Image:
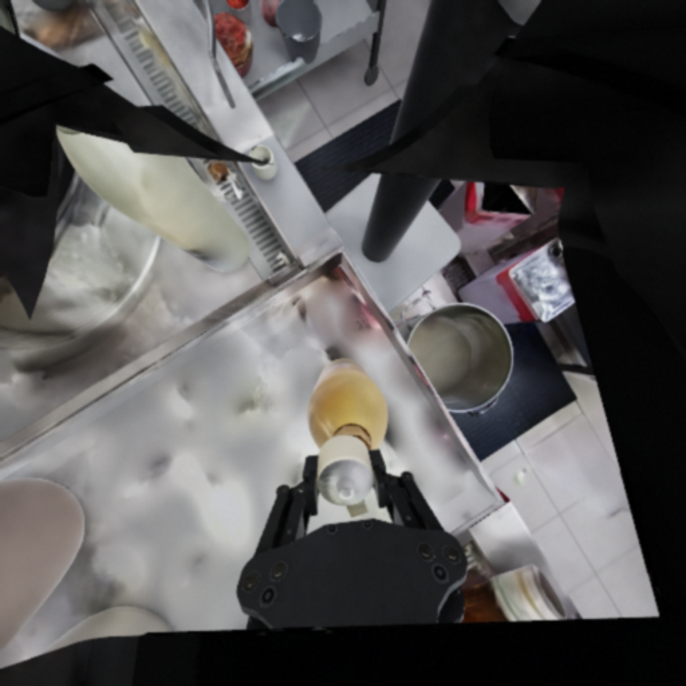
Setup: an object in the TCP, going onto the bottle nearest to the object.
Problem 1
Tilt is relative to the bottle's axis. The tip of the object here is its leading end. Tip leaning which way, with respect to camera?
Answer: Toward the camera.

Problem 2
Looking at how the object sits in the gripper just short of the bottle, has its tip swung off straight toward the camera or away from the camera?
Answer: Its tip has swung 11° toward the camera.
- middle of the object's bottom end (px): (343, 456)
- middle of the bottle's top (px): (352, 452)
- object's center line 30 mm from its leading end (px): (346, 492)
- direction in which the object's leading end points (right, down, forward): [-0.05, -0.21, 0.98]
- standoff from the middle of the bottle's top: 5 mm
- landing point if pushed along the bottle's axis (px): (343, 453)
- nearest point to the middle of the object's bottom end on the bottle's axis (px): (352, 455)
